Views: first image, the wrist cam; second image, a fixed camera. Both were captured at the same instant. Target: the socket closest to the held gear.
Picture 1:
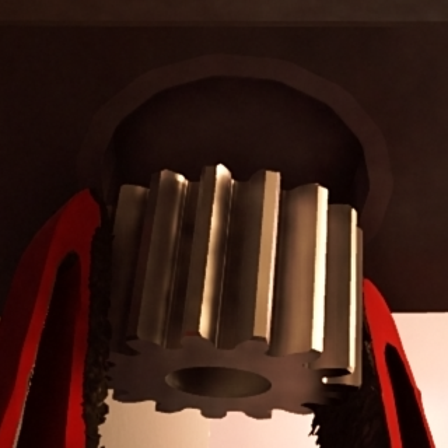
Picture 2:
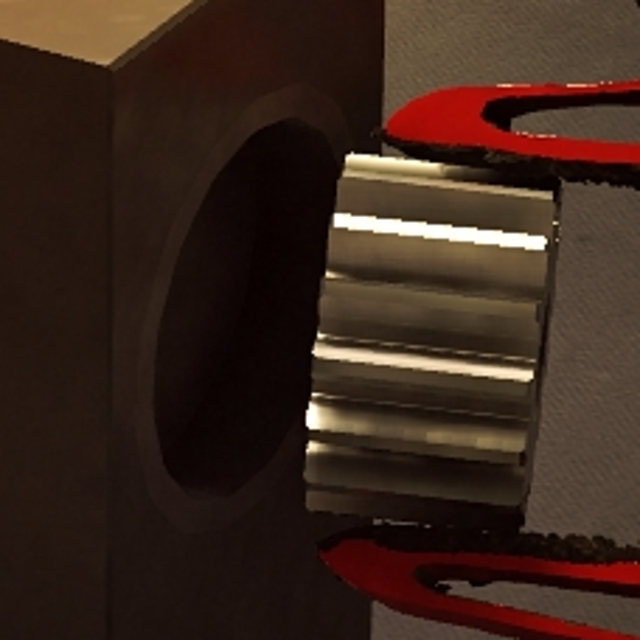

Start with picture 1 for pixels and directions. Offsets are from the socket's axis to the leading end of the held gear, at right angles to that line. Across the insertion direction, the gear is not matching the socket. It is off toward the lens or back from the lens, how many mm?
Toward the lens, 0.6 mm.
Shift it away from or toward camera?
Away
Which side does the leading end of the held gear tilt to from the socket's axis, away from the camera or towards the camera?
towards
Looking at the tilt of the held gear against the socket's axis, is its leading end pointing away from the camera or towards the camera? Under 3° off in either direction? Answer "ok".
towards
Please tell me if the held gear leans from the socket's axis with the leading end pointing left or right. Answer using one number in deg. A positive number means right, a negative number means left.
+1
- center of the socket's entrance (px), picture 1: x=235, y=186
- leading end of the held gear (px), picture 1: x=233, y=225
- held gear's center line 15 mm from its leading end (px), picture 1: x=225, y=315
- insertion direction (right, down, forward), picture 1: [-0.03, -0.53, 0.85]
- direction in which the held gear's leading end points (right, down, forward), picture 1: [0.03, -0.81, 0.59]
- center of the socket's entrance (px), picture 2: x=251, y=310
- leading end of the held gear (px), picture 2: x=327, y=332
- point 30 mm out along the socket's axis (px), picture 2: x=476, y=371
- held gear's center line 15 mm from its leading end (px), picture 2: x=454, y=346
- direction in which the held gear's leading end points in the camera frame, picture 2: [-0.99, -0.11, 0.09]
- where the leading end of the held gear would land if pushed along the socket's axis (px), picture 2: x=249, y=310
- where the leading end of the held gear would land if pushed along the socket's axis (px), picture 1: x=237, y=183
